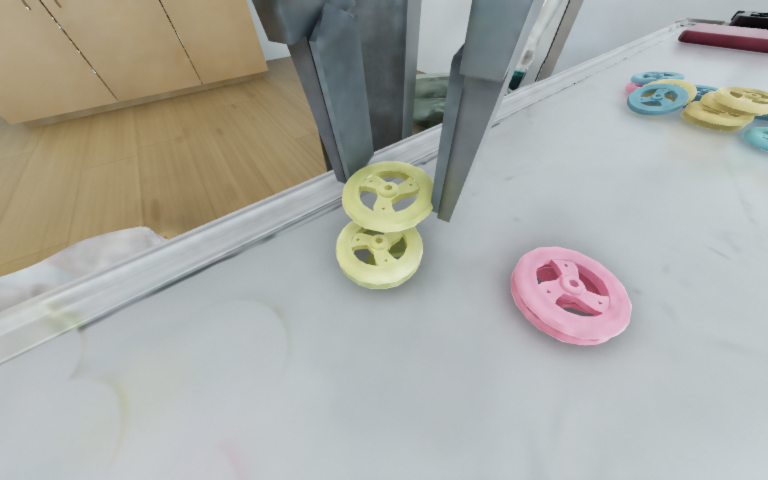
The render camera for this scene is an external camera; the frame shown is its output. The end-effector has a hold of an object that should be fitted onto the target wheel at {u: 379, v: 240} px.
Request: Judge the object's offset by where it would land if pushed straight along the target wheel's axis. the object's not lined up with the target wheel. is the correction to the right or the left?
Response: to the left
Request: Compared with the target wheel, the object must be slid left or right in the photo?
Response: Left
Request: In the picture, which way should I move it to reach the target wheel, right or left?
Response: left
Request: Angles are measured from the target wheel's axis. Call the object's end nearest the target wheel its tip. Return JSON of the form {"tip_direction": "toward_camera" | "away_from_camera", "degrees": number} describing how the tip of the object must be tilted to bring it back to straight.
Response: {"tip_direction": "toward_camera", "degrees": 5}
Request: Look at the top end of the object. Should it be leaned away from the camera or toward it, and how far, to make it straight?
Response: Away from the camera, 5 degrees
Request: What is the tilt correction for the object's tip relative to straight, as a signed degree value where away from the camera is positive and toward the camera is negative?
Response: -5°
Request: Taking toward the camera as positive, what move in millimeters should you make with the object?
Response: 9.0 mm
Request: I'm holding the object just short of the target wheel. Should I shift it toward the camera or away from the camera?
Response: I should shift it toward the camera.
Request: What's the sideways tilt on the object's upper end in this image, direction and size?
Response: Left, 3°
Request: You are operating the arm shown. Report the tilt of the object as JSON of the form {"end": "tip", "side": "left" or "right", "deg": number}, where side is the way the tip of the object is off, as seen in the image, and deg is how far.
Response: {"end": "tip", "side": "right", "deg": 3}
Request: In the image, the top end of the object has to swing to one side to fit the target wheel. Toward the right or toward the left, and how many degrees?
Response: Toward the right, 3°
